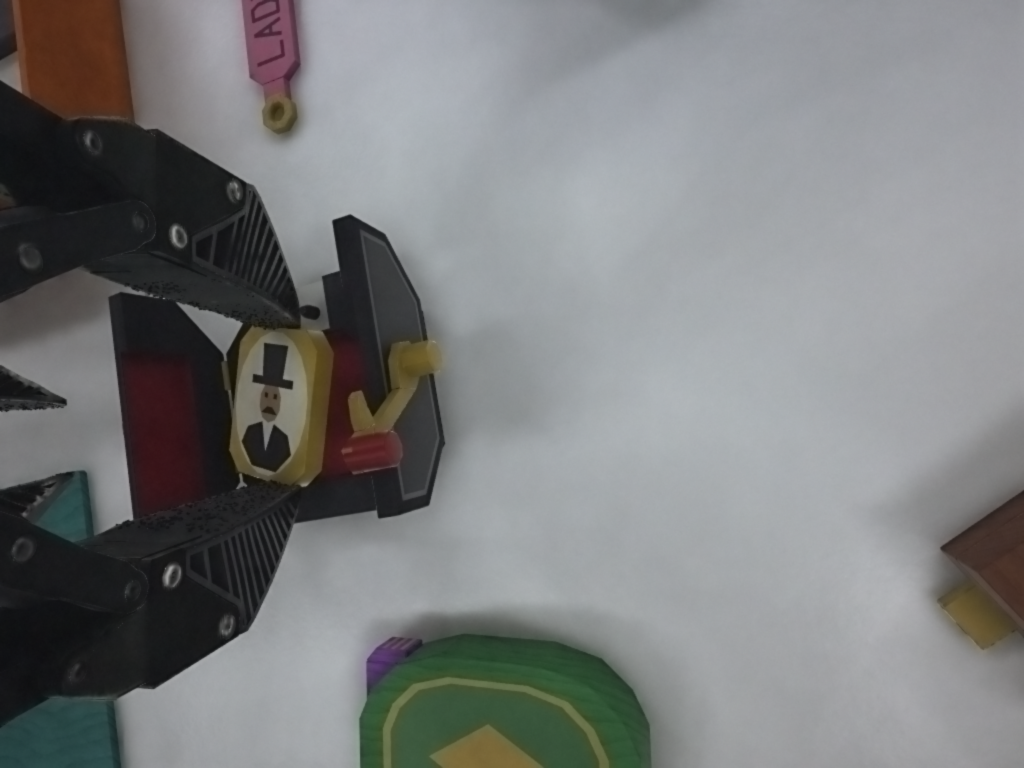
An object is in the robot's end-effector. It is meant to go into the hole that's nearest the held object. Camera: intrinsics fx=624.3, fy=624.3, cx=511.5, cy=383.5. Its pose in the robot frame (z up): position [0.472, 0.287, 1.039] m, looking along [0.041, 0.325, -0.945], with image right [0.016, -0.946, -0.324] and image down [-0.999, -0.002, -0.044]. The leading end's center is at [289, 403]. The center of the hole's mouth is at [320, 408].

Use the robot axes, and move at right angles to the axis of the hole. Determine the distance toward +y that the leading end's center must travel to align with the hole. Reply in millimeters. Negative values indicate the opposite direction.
1.7
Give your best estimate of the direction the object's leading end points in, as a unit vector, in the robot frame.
[0.01, -0.24, -0.97]
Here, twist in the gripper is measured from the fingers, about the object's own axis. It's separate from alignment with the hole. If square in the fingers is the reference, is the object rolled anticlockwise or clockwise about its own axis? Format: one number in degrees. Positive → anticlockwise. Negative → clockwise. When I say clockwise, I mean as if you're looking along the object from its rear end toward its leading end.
-8
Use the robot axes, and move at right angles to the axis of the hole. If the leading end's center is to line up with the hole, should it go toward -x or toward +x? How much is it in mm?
-x, 1.3 mm
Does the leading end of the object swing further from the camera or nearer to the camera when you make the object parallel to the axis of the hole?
Further
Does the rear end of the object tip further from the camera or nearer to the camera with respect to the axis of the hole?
Further
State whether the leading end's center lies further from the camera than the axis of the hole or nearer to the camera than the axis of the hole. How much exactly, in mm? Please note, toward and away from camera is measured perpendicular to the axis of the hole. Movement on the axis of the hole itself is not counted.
Nearer, 1.7 mm
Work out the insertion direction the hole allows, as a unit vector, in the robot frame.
[0.00, 0.00, -1.00]
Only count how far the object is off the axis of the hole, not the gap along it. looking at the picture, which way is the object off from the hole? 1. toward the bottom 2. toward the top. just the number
2
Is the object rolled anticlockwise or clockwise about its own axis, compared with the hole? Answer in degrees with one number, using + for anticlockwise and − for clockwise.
-19
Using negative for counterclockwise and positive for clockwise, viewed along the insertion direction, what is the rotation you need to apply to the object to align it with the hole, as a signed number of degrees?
-19°
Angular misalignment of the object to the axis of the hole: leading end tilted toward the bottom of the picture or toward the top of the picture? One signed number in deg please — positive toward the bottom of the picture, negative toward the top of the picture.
-1
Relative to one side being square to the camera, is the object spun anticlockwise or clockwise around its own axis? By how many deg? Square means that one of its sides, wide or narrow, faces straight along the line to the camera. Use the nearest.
Clockwise, 7 degrees
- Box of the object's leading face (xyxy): [245, 325, 337, 490]
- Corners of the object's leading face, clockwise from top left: [260, 325], [337, 333], [320, 490], [245, 466]
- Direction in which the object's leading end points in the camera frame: [0.54, 0.03, 0.84]
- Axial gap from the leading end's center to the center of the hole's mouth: 18.9 mm
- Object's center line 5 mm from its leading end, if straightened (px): [278, 403]
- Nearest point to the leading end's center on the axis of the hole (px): [284, 407]
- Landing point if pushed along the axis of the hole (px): [324, 404]
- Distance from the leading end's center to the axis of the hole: 2.1 mm
